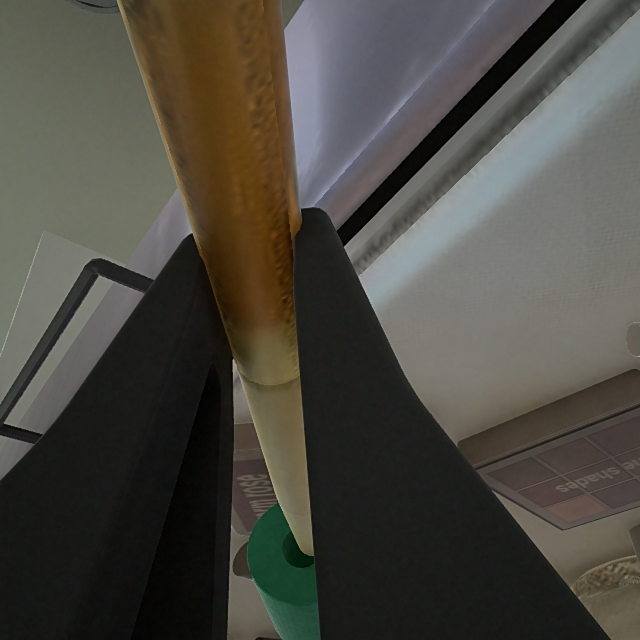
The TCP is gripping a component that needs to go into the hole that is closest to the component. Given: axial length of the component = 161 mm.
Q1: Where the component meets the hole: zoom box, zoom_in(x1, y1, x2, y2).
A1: zoom_in(210, 430, 410, 630)
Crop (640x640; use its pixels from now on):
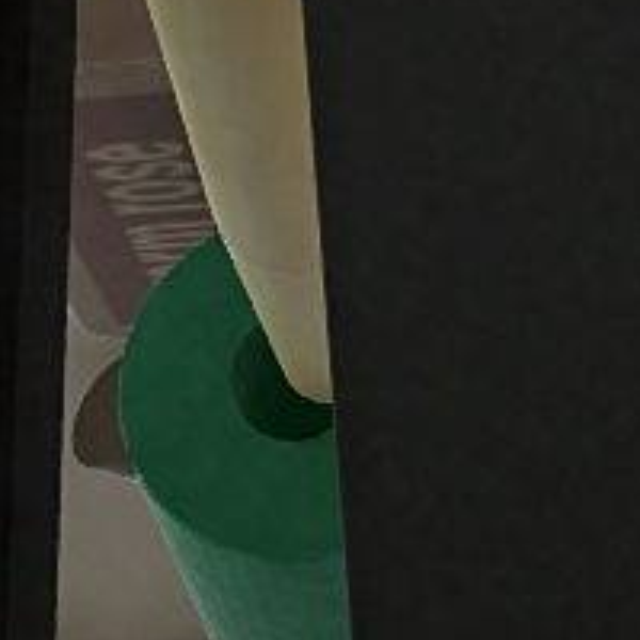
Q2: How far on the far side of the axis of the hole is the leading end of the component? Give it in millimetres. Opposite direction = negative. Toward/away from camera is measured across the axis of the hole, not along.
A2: -7.1
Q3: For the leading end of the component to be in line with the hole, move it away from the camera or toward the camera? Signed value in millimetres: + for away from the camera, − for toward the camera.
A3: 7.1
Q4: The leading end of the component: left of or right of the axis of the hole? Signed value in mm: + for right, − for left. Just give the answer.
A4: 3.1
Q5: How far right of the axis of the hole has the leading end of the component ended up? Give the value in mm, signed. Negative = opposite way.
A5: 3.1
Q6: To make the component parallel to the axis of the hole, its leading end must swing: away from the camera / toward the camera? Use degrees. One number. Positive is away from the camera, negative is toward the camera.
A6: -5
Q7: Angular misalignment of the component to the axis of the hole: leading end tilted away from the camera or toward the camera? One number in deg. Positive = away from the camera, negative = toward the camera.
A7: 5
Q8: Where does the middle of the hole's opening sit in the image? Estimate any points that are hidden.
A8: [294, 375]
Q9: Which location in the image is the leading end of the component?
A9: [331, 357]
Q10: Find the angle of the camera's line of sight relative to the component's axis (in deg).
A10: 18
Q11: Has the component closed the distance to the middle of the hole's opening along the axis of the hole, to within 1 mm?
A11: No
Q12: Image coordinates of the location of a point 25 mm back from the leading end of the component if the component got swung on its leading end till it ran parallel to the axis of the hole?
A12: [295, 200]
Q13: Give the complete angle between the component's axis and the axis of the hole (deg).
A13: 5
